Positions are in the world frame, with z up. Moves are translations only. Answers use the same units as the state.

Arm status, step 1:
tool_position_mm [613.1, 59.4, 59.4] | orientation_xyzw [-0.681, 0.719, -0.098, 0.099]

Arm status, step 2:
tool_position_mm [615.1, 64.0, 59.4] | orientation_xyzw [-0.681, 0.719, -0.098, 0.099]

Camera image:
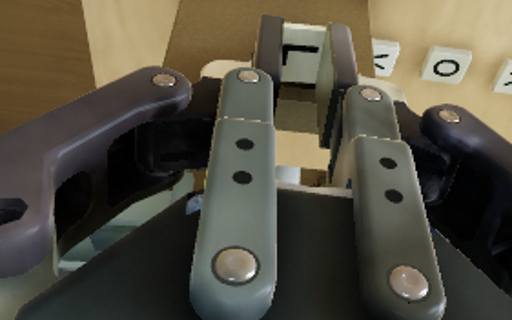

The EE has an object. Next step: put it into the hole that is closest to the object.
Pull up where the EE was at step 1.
[613.1, 59.4, 59.4]
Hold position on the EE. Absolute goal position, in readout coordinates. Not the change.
[615.1, 64.0, 59.4]
